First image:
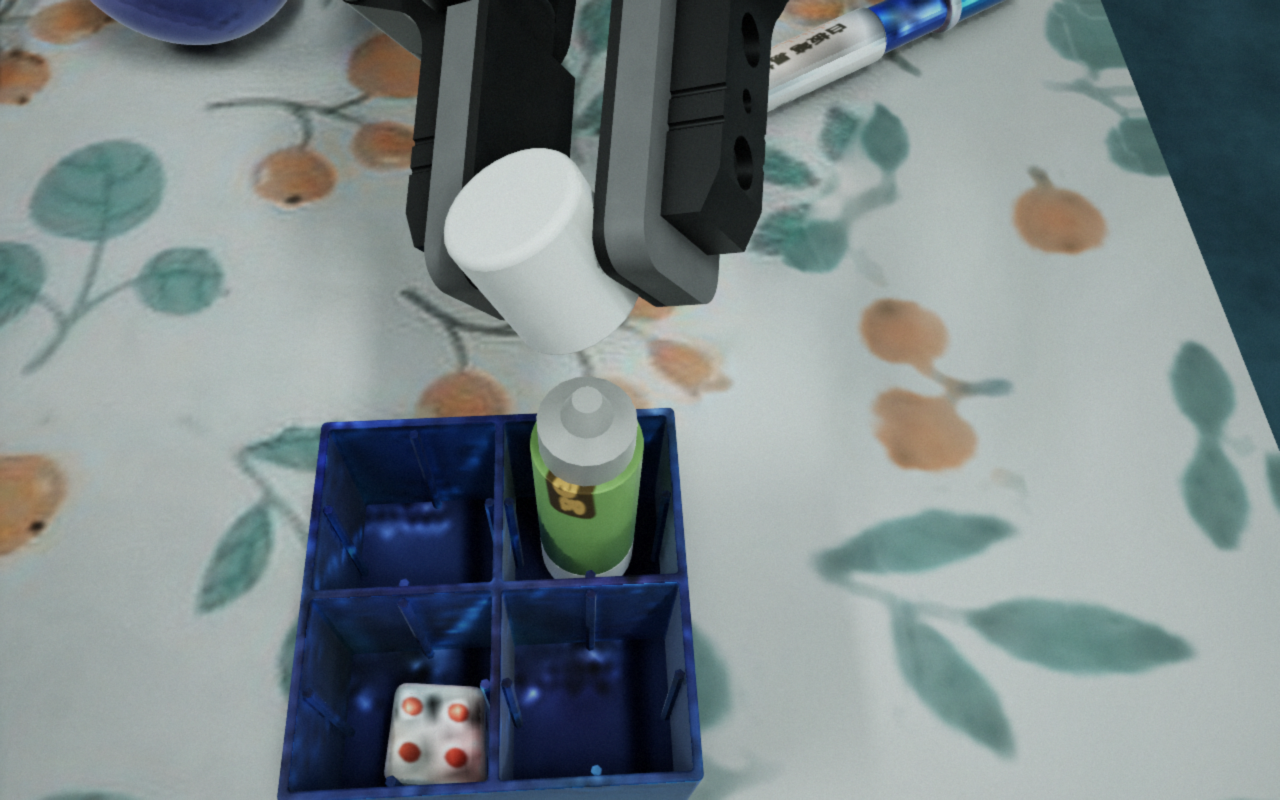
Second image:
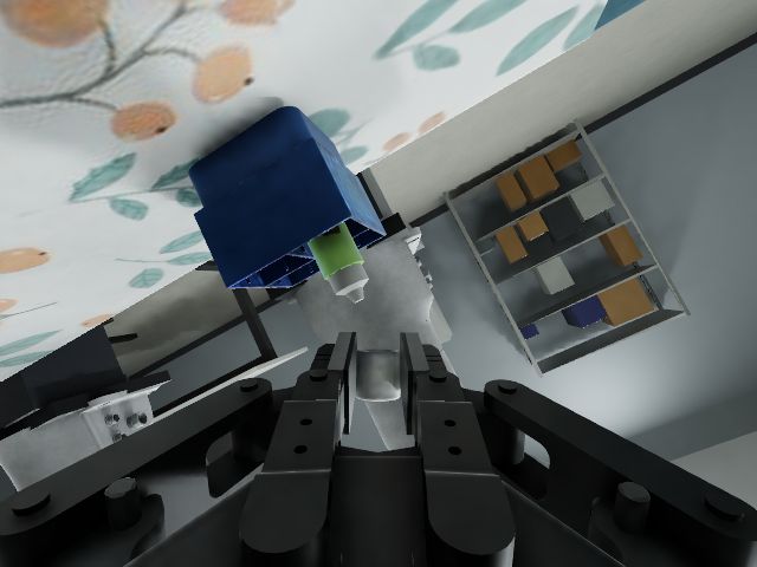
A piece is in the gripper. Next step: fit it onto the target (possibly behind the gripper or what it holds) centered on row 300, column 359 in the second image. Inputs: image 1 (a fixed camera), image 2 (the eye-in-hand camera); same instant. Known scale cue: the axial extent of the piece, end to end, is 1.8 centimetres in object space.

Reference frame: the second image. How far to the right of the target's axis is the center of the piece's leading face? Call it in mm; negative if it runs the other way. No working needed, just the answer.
-1.8
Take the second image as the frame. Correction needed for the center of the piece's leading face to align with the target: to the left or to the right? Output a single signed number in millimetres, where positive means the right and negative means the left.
1.8
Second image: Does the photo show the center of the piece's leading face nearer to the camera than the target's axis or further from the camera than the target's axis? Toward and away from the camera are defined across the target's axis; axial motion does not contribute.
Nearer
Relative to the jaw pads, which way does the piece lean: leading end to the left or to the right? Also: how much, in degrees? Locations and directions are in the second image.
0 deg
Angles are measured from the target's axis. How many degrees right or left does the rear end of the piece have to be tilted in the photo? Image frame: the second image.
27° right.
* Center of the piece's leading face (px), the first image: (578, 297)
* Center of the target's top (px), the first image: (587, 399)
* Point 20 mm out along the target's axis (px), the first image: (587, 324)
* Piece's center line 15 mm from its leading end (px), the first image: (521, 221)
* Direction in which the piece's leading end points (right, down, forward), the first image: [0.40, 0.52, 0.76]
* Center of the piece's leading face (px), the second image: (378, 350)
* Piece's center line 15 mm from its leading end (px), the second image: (377, 388)
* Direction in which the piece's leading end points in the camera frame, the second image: [0.01, -0.99, 0.11]
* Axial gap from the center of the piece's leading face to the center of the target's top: 21.4 mm
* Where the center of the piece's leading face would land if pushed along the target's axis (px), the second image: (354, 302)
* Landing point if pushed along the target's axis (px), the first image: (579, 380)
